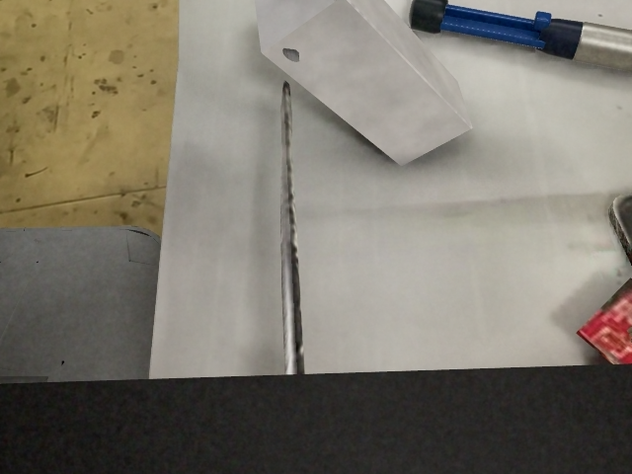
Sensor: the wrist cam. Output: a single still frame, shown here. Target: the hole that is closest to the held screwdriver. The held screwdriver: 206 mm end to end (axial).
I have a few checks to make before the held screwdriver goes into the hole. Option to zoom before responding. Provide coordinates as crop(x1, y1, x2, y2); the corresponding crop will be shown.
crop(230, 20, 350, 140)
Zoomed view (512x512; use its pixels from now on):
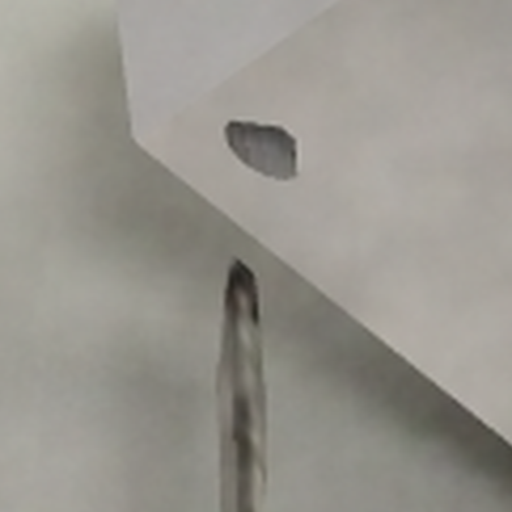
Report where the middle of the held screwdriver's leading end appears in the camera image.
(240, 265)
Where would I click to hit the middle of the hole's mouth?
(265, 148)
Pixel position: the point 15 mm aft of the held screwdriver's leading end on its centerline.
(243, 404)
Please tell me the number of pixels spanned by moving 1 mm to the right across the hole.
13.1
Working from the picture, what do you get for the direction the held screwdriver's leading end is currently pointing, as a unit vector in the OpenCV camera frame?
[-0.04, -0.84, 0.54]
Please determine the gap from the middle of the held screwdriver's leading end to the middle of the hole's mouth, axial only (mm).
1
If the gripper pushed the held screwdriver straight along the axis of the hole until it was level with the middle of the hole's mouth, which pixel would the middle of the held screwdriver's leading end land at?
(239, 258)
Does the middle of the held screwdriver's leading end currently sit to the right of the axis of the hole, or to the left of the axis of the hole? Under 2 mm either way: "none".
Left
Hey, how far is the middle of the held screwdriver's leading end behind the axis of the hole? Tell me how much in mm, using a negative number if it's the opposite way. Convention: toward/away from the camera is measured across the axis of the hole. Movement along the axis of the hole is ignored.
11
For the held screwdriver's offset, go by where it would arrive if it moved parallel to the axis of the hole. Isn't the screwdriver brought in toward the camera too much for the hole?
No
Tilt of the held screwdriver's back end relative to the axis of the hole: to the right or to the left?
Left
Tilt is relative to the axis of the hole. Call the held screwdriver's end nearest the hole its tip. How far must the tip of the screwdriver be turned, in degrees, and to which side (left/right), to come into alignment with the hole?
5 degrees, left
